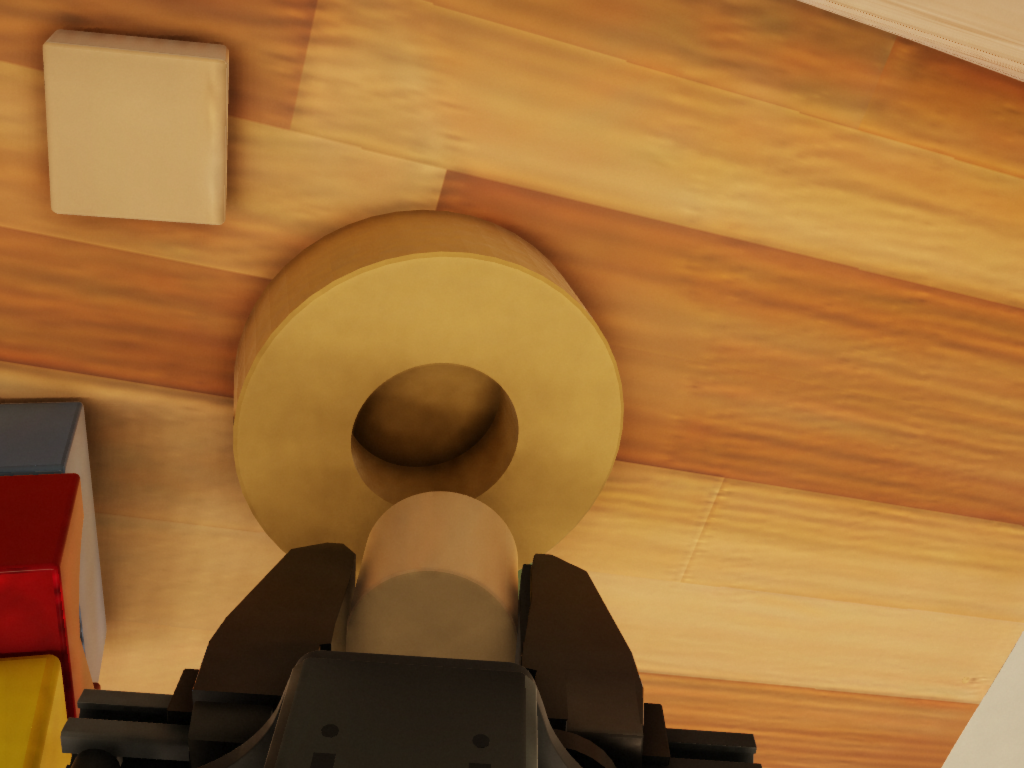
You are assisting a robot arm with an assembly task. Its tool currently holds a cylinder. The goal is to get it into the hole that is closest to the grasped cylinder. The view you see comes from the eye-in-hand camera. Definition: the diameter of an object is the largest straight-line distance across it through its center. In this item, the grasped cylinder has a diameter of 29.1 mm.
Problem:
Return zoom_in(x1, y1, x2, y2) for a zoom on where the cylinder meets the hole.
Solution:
zoom_in(50, 170, 600, 720)
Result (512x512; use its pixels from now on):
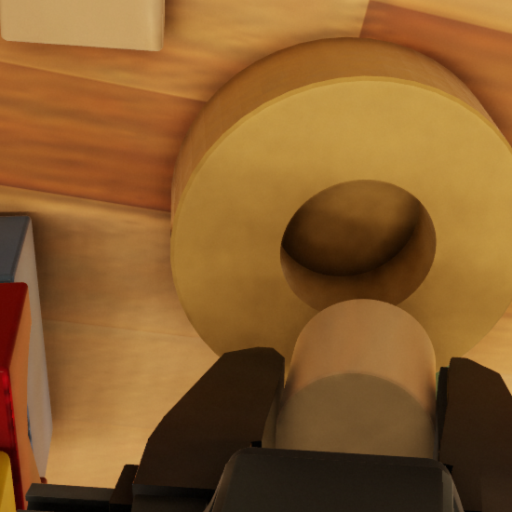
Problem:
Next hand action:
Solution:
Swing the cylinder's tail end 11° right and 9° away from the camera, pivoting on its leading end. Shift the cylinder 5 mm right and 16 mm towards the camera. Then guide it straight in.
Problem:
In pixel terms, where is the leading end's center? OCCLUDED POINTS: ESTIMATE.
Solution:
(364,361)
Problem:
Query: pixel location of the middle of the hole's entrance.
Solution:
(359,250)
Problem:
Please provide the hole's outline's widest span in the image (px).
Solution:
158 px
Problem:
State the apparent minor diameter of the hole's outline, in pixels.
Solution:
135 px
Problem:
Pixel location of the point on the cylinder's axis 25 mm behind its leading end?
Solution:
(356,430)
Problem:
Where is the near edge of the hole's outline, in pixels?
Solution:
(340,183)
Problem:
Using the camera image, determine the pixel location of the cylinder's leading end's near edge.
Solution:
(348,298)
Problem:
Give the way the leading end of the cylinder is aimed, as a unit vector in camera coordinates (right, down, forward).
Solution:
[0.00, -0.35, 0.94]
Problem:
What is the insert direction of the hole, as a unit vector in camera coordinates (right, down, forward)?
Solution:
[-0.22, -0.44, 0.87]
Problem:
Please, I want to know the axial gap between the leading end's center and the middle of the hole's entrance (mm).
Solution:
16 mm
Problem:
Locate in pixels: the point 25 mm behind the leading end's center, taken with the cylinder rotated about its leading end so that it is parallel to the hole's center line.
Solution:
(386,441)
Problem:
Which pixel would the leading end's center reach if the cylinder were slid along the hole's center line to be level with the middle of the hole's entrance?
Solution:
(352,318)
